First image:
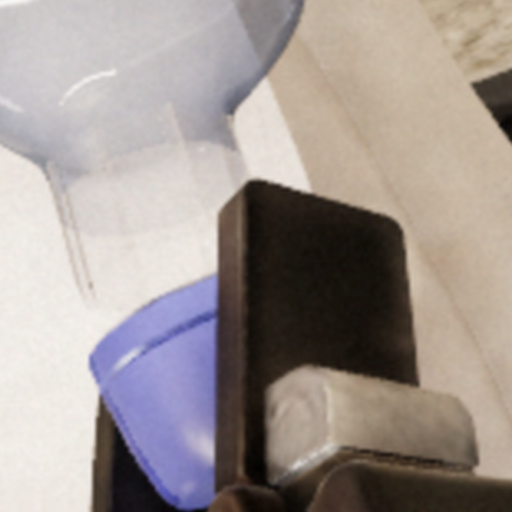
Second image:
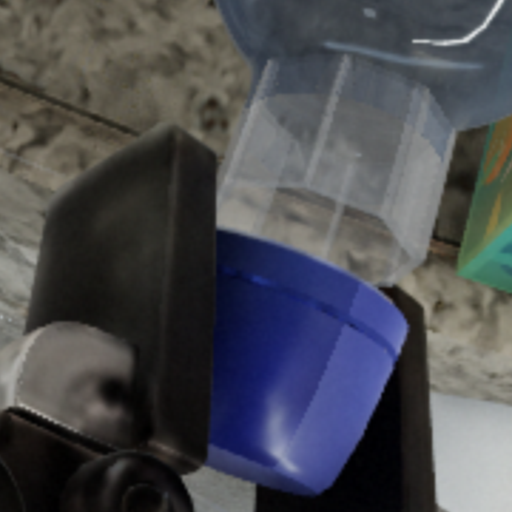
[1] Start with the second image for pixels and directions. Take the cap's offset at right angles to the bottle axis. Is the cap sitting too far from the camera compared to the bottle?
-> Yes
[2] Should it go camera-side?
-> Yes.
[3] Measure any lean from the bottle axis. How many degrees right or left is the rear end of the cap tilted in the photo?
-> 2° left.
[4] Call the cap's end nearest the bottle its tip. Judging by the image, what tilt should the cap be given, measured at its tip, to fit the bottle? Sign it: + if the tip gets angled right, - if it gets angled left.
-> -2°
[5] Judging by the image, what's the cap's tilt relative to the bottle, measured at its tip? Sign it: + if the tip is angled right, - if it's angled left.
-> 2°
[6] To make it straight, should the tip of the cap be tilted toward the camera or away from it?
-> The tip should be tilted 6° away from the camera.
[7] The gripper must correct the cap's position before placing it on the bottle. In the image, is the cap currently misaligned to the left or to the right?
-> To the left
